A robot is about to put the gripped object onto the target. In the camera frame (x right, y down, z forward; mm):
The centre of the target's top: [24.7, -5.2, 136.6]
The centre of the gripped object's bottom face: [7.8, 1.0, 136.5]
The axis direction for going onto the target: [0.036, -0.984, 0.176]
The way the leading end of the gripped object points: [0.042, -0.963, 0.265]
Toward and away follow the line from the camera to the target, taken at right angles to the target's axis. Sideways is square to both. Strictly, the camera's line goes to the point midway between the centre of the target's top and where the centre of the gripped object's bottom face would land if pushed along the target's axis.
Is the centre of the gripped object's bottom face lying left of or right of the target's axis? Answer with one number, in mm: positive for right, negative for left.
-17
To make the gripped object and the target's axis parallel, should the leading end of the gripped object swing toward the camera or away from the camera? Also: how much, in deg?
Toward, 5 degrees
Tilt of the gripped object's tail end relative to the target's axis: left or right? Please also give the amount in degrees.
0 degrees
